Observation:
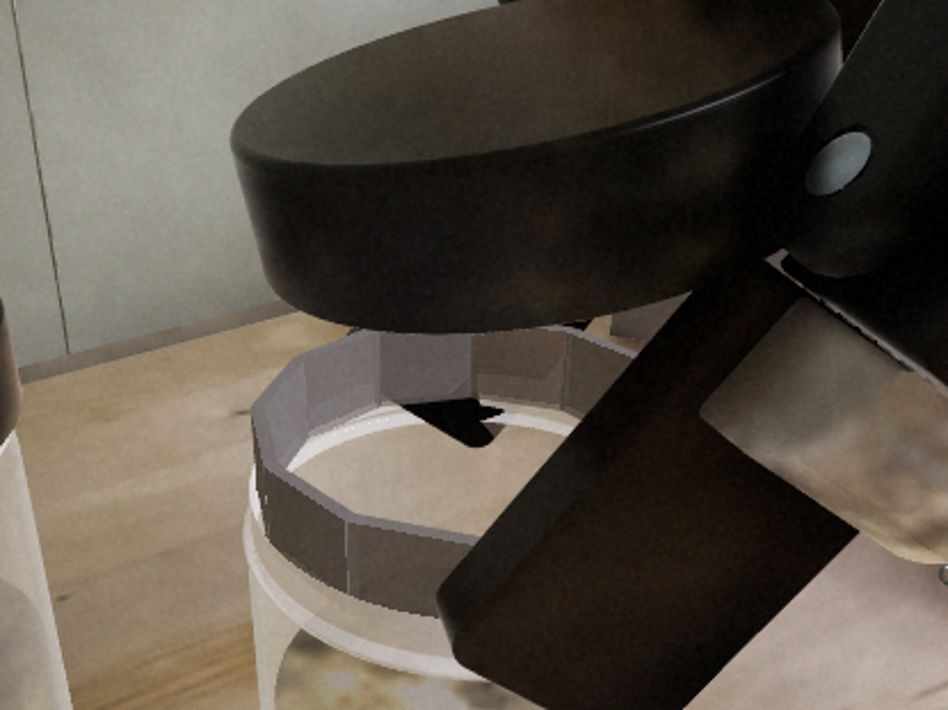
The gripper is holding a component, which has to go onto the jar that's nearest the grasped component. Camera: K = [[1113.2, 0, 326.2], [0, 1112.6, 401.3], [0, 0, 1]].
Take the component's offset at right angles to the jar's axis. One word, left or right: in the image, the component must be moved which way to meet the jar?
left
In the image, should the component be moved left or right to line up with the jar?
Left
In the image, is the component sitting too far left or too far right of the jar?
Right
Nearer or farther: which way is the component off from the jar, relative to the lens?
Farther
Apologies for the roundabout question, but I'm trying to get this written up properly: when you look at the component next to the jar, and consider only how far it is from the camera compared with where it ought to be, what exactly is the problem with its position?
It's too far from the camera
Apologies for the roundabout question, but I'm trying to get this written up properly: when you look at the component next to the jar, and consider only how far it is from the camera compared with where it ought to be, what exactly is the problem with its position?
It's too far from the camera
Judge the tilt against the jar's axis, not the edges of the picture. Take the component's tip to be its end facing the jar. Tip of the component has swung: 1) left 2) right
2
